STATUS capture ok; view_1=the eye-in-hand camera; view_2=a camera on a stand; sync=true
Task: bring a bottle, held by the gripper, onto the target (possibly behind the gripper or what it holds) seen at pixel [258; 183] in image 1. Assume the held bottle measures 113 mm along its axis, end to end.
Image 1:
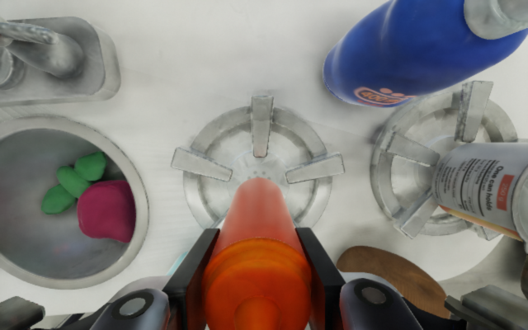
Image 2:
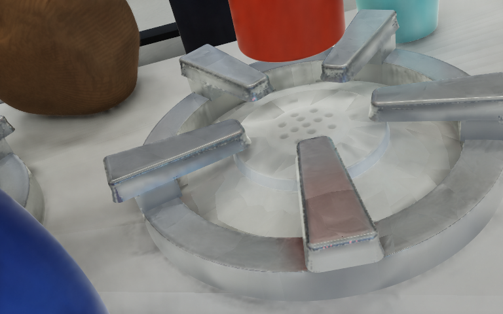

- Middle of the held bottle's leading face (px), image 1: (258, 201)
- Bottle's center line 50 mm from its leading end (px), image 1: (258, 234)
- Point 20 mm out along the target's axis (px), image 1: (258, 190)
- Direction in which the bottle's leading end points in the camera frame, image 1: [-0.02, -0.13, 0.99]
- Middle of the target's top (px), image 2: (306, 123)
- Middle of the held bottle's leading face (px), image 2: (291, 37)
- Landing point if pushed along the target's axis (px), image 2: (304, 116)
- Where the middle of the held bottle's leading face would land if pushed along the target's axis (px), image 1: (258, 189)
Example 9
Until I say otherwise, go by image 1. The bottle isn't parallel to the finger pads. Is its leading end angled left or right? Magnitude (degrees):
0°
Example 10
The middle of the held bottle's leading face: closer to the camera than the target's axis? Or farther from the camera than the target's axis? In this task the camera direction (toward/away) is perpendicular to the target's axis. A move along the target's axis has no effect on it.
Farther
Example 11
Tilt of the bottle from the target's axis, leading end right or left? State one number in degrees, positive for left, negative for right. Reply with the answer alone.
-1
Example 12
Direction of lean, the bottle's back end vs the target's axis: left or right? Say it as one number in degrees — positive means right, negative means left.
-1
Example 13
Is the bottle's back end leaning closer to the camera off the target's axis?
Yes
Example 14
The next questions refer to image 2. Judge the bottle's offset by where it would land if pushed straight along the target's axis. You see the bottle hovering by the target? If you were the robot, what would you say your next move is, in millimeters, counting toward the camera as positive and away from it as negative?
+5.0 mm
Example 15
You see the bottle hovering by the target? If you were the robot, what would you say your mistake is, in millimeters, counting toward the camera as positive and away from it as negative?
-5.0 mm
